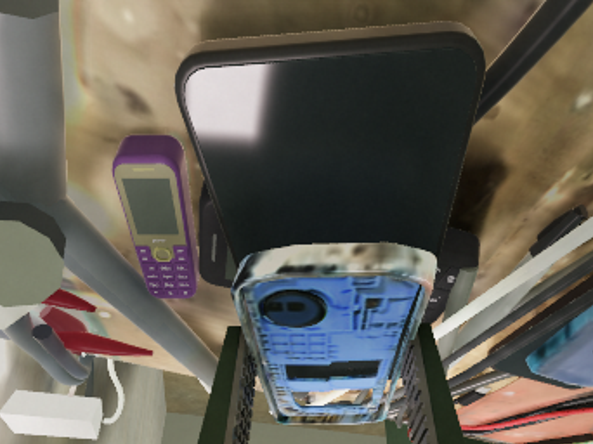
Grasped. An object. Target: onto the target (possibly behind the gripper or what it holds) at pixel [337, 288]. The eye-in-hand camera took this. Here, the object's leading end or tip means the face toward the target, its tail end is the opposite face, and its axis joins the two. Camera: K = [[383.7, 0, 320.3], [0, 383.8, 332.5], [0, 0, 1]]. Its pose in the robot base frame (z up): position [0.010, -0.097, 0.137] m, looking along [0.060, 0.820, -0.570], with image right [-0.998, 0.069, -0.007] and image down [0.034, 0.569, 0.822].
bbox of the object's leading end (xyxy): [224, 240, 444, 408]
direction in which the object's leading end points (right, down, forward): [0.00, -0.86, 0.51]
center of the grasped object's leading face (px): (334, 354)
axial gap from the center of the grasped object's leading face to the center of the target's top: 19.7 mm
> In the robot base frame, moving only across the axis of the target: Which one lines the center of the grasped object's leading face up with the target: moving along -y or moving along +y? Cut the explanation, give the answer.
-y
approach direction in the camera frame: [0.01, -0.82, 0.57]
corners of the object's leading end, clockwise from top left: (224, 244), (444, 240), (386, 407), (280, 408)
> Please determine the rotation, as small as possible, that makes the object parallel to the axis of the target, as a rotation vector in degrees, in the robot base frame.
[4, 0, 0]
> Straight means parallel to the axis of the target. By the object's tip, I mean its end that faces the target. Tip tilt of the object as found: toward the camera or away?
As found, the tip is tilted 4° toward the camera.
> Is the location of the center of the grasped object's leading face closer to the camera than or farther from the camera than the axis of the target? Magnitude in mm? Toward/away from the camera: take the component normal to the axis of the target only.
farther, 18.1 mm
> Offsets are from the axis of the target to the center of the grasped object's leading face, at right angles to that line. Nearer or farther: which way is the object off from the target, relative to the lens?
Farther
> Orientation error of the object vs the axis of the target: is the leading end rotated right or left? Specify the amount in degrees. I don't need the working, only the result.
0°
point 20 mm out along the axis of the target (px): (338, 328)
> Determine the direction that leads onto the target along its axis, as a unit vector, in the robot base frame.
[0.00, 0.00, -1.00]
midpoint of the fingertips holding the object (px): (328, 340)
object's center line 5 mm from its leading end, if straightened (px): (334, 364)
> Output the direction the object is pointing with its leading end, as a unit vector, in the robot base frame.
[0.00, -0.07, -1.00]
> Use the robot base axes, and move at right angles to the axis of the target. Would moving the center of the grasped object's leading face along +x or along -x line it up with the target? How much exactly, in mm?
-x, 2.0 mm
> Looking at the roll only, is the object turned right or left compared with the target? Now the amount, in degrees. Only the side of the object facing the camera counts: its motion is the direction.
right, 2°
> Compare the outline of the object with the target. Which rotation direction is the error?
Clockwise
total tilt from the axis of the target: 4°
